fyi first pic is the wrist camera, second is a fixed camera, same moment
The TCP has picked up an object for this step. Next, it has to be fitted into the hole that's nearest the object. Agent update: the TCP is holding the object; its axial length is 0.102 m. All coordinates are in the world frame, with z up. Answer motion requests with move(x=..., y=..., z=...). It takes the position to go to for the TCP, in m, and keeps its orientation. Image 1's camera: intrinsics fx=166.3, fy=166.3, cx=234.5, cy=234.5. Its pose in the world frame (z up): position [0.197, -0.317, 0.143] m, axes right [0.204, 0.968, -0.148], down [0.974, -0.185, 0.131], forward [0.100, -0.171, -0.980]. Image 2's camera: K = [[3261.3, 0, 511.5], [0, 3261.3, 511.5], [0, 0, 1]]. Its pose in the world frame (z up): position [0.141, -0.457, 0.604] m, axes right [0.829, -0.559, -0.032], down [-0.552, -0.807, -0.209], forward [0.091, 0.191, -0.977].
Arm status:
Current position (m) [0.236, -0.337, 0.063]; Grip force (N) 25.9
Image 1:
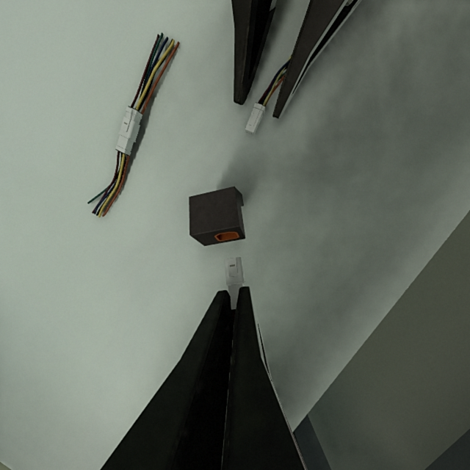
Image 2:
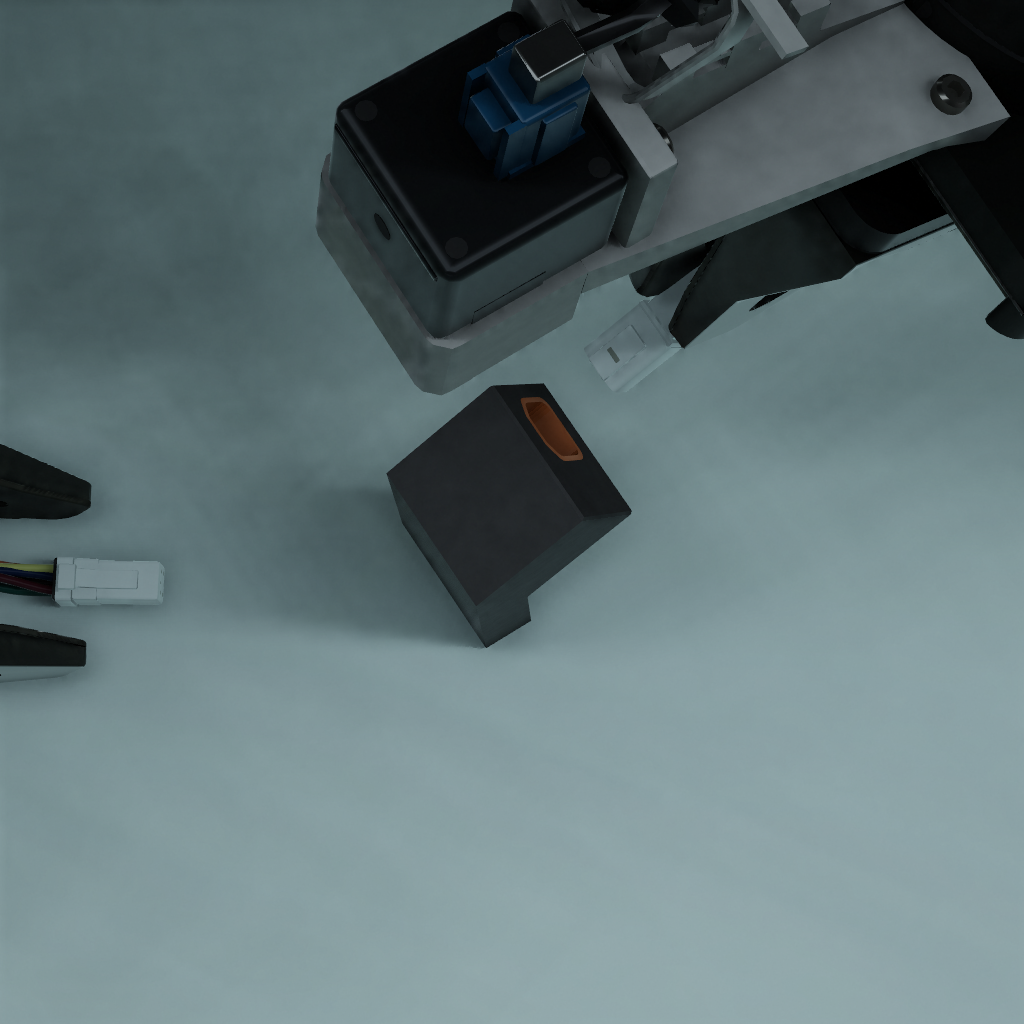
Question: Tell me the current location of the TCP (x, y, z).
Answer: [0.236, -0.337, 0.063]

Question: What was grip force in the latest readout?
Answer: 25.9 N
